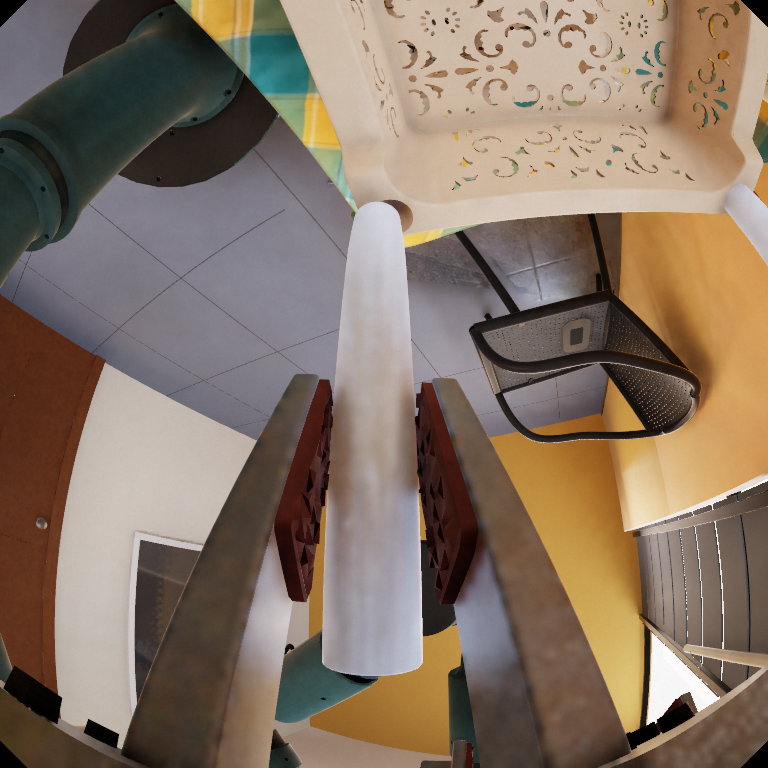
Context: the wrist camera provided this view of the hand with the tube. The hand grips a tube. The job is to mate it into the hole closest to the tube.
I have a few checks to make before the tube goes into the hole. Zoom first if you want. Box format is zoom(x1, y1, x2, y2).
zoom(230, 120, 490, 380)
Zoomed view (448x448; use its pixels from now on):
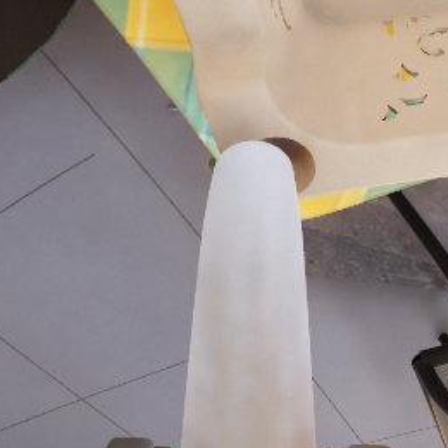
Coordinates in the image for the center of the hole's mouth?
x=276, y=169
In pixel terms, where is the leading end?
x=253, y=172
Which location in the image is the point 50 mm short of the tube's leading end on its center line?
x=249, y=377
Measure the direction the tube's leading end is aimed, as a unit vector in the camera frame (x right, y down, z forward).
[0.00, -0.87, 0.50]
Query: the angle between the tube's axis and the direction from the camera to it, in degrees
34°
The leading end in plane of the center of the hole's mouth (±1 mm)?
no
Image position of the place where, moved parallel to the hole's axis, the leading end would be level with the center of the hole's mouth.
x=253, y=150
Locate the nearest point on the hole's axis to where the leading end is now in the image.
x=276, y=191
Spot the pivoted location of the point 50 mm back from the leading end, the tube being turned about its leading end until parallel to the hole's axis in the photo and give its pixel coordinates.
x=250, y=381
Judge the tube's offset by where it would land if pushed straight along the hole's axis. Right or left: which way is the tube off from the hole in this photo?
It's off to the left.
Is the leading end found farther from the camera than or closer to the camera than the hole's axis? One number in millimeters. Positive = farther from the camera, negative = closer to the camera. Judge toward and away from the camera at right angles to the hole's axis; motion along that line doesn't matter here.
-5
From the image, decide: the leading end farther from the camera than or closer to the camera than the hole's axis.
closer
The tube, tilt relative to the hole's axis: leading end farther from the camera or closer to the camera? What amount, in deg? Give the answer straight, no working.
farther, 1°
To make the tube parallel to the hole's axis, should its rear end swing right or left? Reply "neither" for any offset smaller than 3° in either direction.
neither
